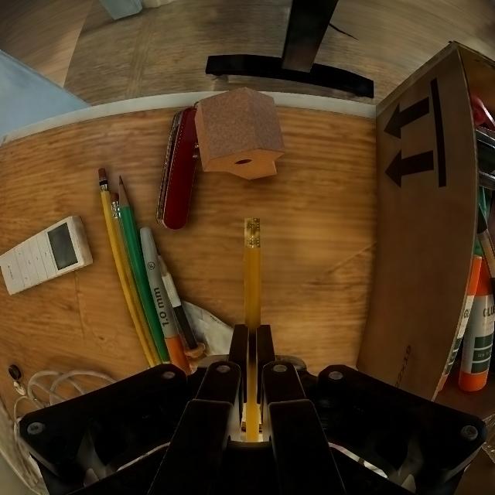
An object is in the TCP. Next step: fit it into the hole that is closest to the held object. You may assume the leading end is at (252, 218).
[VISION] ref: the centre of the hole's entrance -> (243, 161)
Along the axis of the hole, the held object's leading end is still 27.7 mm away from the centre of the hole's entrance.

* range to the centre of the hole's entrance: 12.5 cm
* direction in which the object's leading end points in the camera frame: [-0.01, -1.00, -0.09]
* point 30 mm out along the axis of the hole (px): (254, 222)
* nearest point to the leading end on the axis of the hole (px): (253, 218)
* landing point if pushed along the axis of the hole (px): (241, 160)
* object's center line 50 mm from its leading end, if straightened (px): (270, 319)
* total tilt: 10 deg
